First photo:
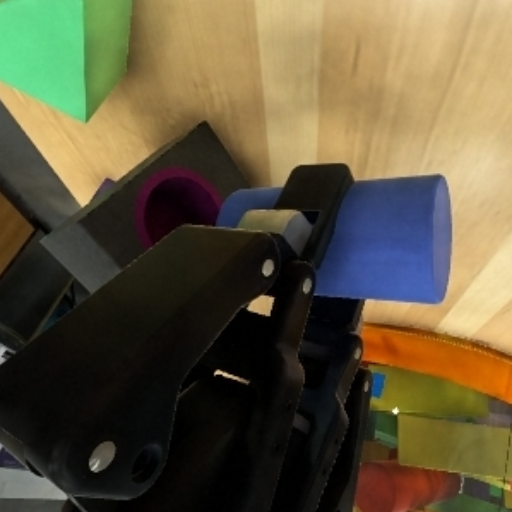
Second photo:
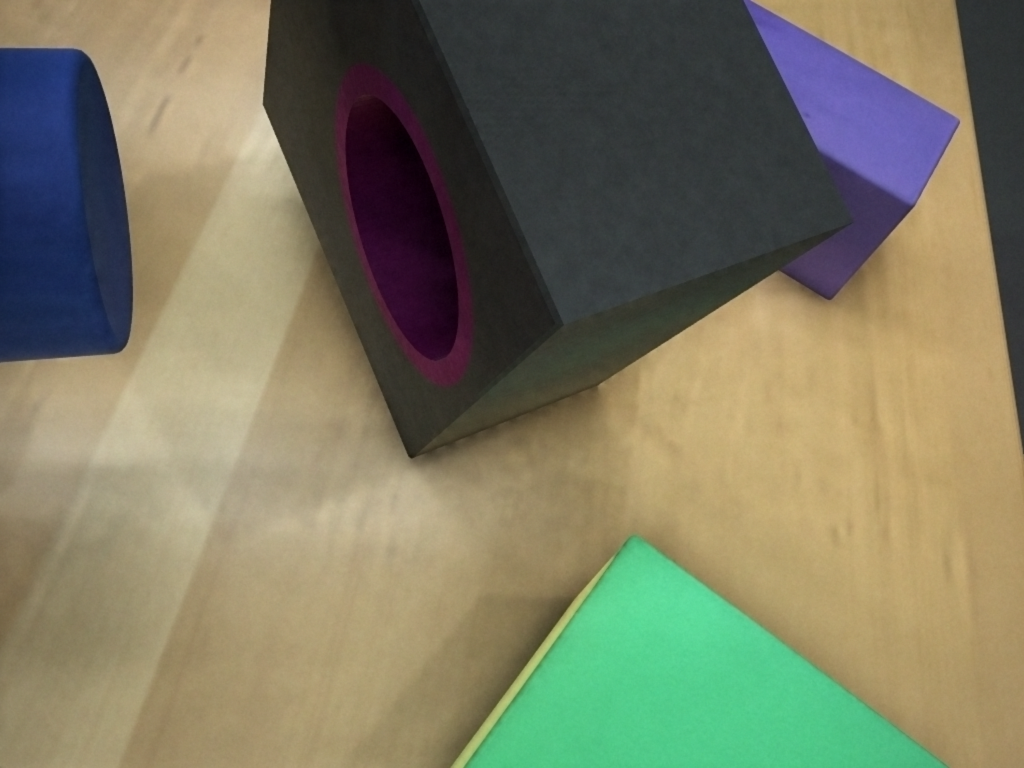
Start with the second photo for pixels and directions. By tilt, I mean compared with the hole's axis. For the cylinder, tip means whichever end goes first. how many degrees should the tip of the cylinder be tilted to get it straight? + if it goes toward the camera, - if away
-10°
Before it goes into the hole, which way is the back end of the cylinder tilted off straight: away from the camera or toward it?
The back end is tilted 10° away from the camera.
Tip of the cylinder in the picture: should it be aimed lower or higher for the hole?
higher
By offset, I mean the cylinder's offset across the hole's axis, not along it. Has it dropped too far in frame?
No
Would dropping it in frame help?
Yes
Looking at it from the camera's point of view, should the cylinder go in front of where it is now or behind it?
behind
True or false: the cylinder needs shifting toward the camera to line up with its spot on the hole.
False
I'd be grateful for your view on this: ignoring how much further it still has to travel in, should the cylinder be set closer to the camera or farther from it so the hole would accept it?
farther
